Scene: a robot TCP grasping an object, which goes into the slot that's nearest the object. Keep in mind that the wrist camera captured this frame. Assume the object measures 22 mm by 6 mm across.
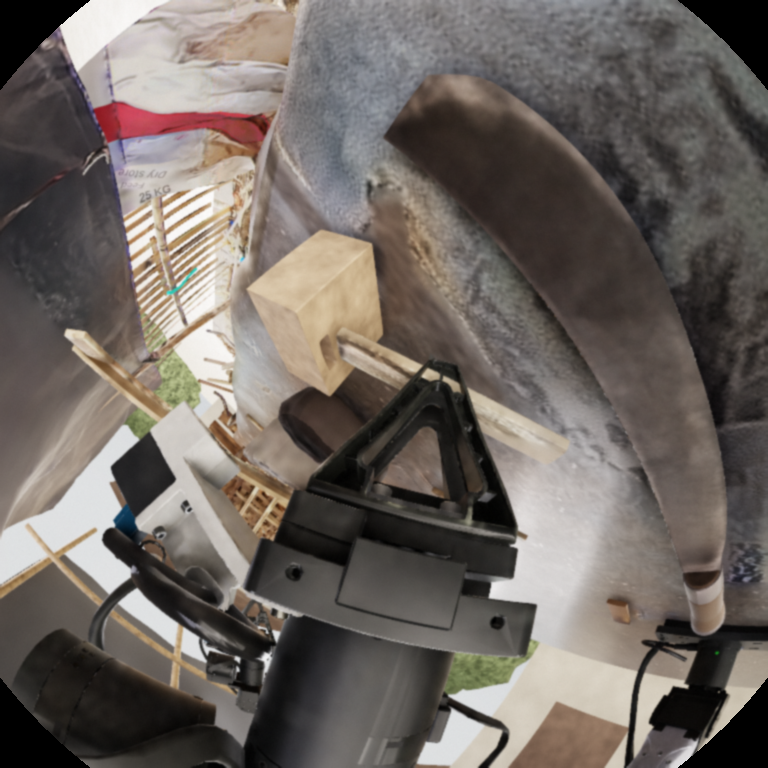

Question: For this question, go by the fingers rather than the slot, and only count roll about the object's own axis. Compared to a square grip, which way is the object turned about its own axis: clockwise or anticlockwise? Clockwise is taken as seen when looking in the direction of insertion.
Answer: anticlockwise
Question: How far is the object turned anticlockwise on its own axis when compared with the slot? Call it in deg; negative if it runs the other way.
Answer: 1
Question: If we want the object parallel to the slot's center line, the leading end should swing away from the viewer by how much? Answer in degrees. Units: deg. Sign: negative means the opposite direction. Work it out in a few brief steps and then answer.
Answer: Leading end at (341, 344)
50 mm back along its center line: (436, 391)
If it were straight, that would be at (433, 391)
The difference has a component of 2.9 px away from the viewer
At about 0.51 px/mm, that's 2.9 / 0.51 = 5.7 mm
Its rear end leans asin(5.7 / 50) = 7° that way, so its leading end points toward the viewer
Answer: 7
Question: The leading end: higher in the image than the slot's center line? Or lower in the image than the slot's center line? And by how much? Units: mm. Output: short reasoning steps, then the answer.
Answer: Leading end at (341, 344), slot at (328, 353)
Gap along the axis ≈ 4.3 mm
Pushed straight in, it lands at (334, 340)
Its miss has a component of 14.1 px toward the top of the picture
Scale that way ≈ 2.07 px/mm
Offset = 14.1 / 2.07 = 6.8 mm
Answer: higher, 6.8 mm
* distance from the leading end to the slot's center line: 6.8 mm
